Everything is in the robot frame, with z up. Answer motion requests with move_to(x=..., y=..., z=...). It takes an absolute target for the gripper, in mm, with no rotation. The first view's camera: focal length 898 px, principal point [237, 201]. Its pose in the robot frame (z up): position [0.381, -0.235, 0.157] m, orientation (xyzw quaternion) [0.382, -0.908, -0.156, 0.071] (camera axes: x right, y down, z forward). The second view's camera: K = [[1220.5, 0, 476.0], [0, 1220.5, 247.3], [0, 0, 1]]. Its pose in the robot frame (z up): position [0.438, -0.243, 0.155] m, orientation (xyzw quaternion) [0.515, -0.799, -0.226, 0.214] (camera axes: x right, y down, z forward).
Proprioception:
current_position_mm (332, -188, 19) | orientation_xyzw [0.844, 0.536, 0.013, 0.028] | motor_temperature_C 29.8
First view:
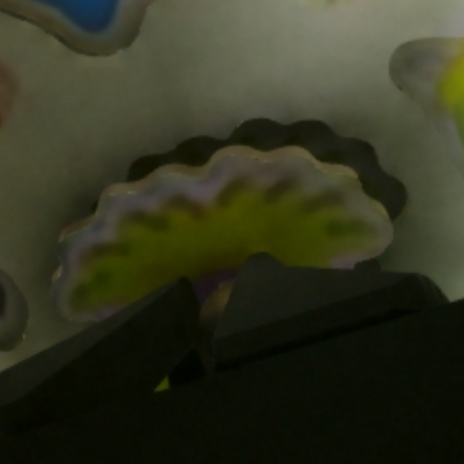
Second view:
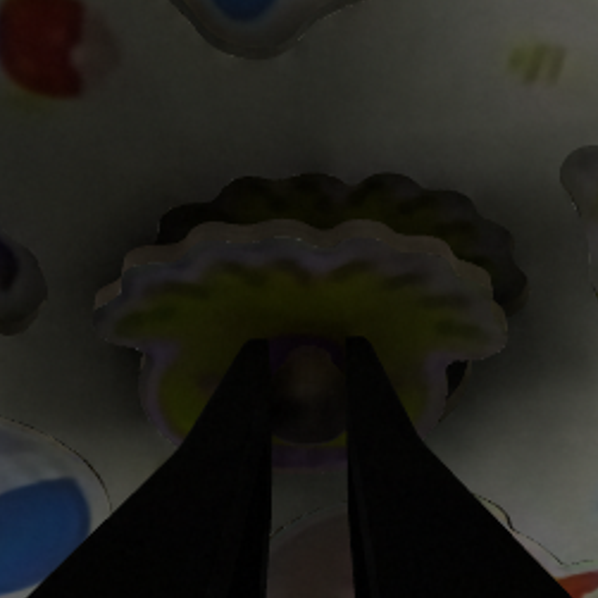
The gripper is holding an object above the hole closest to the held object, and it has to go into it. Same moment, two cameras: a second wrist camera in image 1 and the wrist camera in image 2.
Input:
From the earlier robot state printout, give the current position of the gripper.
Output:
(332, -188, 19)
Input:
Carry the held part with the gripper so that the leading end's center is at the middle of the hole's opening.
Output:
move_to(x=330, y=-191, z=12)
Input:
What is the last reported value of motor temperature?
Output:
29.8 C
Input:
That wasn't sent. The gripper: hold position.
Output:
move_to(x=332, y=-188, z=19)
